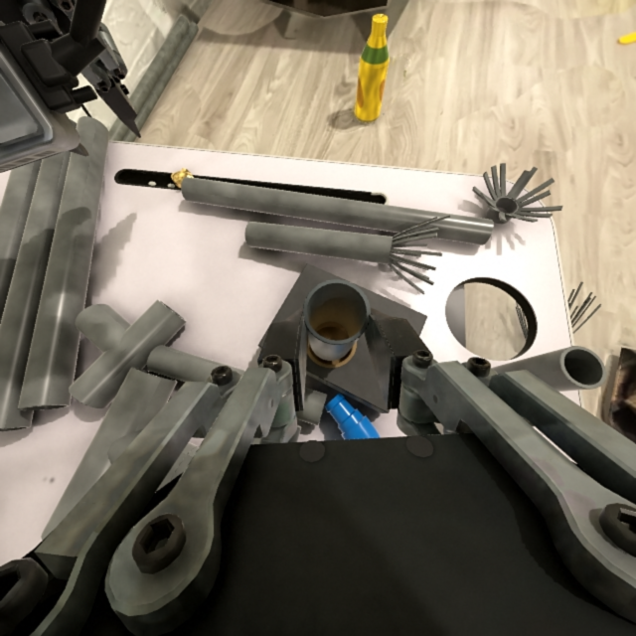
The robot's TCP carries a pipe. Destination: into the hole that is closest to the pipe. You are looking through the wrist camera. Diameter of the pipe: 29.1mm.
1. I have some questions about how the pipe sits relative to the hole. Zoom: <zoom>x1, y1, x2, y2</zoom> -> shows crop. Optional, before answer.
<zoom>280, 260, 410, 390</zoom>
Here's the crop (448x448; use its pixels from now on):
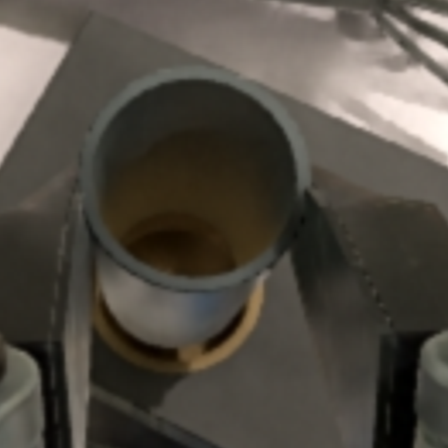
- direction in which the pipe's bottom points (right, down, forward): [0.01, 0.24, 0.97]
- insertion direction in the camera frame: [0.03, 0.33, 0.94]
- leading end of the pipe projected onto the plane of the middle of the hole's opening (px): (172, 283)

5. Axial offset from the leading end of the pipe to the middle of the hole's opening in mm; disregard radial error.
Unclear when looking along the axis: roughly 0 to 13 mm. A look from the side would help.
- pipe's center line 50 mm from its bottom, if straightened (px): (178, 188)
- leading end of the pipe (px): (173, 274)
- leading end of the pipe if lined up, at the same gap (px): (174, 272)
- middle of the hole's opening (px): (173, 282)

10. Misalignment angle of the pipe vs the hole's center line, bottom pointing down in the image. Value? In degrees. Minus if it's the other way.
-5

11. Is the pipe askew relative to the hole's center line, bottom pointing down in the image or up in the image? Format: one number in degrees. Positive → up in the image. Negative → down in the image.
+5

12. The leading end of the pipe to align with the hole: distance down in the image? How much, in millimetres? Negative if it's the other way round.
-0.3
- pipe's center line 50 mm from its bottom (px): (185, 217)
